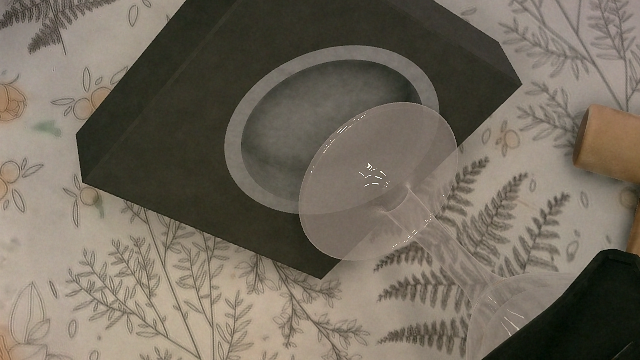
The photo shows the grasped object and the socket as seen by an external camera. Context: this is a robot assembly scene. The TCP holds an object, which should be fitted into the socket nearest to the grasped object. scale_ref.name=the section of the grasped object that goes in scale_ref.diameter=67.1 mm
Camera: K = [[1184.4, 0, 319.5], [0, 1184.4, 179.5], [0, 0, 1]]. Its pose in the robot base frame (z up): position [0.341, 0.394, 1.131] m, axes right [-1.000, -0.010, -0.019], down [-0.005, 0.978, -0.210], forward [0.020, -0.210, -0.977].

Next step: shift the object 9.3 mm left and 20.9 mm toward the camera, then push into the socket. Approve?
No. Swing the object's rear end 16° left and 5° away from the camera, pivoting on its leading end. Then make that move, and guide it straight in.
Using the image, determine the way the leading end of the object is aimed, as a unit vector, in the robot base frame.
[0.47, -0.63, -0.61]
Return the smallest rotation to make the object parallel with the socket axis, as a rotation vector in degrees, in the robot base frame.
[-9, 6, -13]
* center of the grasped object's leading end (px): [378, 181]
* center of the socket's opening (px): [333, 134]
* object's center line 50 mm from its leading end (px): [450, 254]
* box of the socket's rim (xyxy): [241, 59, 423, 202]
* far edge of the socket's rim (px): [357, 194]
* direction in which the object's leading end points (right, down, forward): [-0.45, -0.49, 0.74]
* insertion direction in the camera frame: [-0.23, -0.67, 0.70]
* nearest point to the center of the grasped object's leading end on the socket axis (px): [340, 153]
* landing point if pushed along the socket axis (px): [371, 163]
